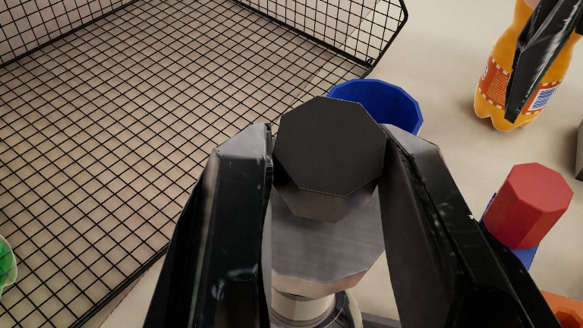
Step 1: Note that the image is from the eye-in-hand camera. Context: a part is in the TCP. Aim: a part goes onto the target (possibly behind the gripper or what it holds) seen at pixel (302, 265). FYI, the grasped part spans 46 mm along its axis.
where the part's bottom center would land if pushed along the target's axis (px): [303, 281]
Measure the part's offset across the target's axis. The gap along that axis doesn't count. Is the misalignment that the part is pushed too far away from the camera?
No
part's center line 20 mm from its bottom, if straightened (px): [317, 177]
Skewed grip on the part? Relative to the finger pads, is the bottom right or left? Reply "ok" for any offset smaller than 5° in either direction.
ok
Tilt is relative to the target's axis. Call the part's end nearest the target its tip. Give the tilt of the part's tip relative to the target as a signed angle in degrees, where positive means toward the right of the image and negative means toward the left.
-2°
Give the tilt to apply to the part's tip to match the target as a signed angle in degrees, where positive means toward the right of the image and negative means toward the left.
+2°
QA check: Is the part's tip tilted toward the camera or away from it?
The tip is tilted 15° away from the camera.
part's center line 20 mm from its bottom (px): [317, 196]
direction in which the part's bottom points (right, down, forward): [-0.04, 0.43, 0.90]
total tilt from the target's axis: 15°
